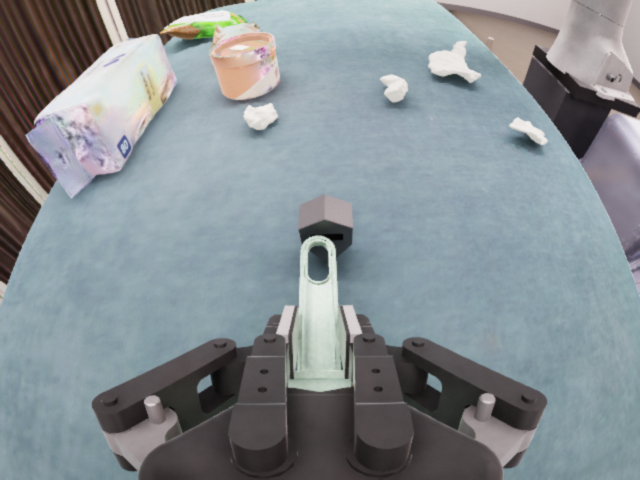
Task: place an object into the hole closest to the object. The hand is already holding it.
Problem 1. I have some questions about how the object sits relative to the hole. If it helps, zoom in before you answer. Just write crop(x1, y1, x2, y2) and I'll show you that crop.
crop(260, 190, 410, 340)
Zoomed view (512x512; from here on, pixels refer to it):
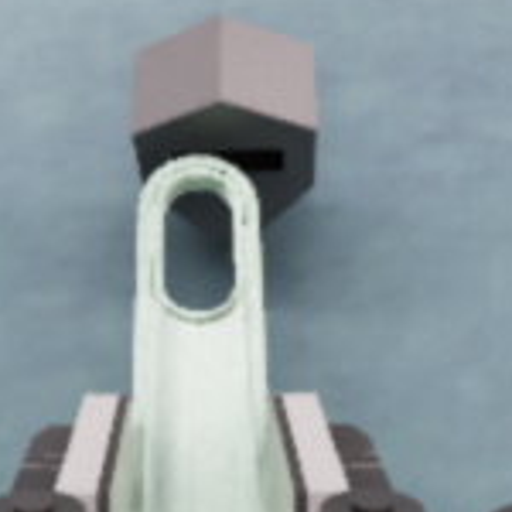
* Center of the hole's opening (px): (226, 161)
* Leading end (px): (198, 162)
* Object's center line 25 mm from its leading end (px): (199, 294)
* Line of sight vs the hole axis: 57°
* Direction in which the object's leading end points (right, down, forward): [-0.01, -0.88, 0.48]
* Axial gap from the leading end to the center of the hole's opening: 3.9 mm
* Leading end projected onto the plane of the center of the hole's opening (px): (198, 144)
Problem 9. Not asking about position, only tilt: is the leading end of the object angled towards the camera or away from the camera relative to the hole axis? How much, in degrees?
Towards, 4°
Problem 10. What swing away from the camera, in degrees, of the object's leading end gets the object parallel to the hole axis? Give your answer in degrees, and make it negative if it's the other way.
+4
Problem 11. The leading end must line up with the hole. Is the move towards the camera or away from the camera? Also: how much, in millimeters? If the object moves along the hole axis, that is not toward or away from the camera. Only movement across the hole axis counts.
Away, 5.7 mm
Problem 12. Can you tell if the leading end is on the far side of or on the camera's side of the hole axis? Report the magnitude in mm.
Camera's side, 5.7 mm
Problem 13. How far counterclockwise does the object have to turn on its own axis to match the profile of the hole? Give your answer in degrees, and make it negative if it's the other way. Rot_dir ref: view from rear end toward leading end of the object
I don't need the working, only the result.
+4
